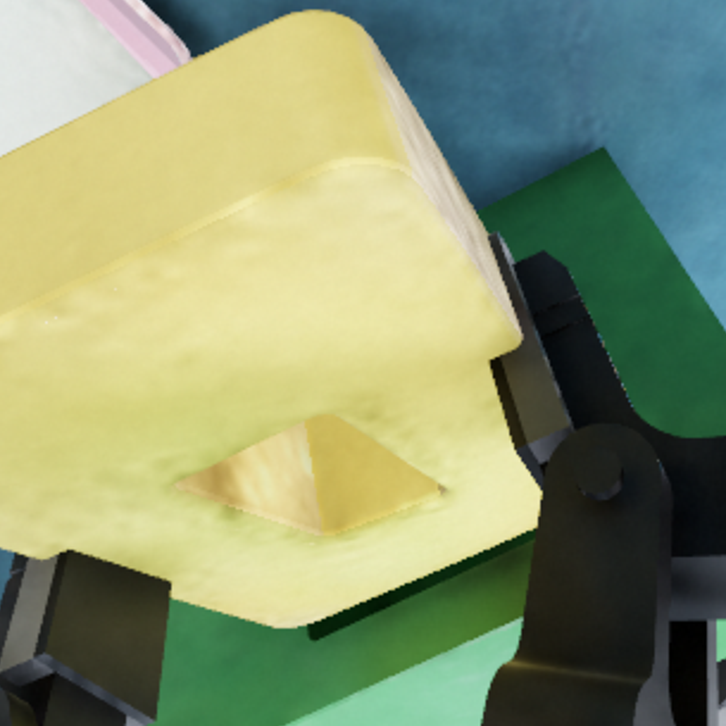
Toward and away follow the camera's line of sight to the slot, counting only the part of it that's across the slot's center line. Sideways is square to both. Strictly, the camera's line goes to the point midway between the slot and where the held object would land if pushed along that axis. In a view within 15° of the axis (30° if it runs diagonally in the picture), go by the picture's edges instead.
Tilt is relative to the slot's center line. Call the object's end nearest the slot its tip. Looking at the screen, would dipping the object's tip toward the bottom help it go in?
Yes
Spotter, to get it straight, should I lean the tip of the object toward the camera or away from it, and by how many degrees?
Toward the camera, 10°
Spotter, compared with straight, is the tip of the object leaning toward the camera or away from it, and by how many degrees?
Away from the camera, 10°
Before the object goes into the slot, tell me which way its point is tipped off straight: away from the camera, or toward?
Away
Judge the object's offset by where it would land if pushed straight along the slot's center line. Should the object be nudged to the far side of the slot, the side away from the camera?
Yes
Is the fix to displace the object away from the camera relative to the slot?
Yes
